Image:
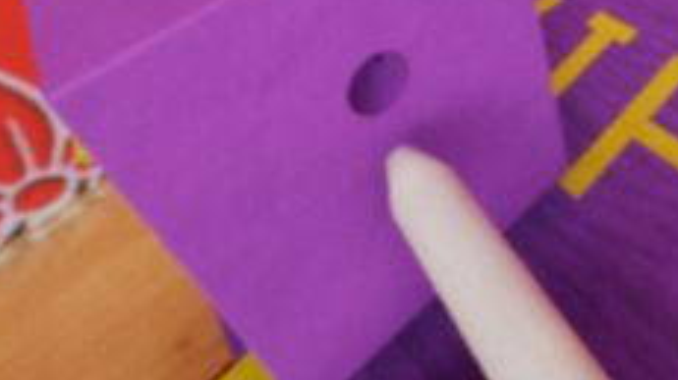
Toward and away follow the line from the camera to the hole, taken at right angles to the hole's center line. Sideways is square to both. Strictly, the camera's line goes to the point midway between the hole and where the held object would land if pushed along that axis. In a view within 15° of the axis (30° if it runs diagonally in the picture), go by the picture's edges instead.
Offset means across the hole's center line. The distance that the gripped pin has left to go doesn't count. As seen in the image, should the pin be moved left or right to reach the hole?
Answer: Right
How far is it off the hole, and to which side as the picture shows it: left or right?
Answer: 4.5 mm to the left
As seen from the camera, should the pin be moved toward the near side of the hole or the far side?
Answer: near
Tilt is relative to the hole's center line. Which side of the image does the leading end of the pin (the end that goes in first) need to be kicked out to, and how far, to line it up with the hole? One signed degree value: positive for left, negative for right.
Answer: 7°
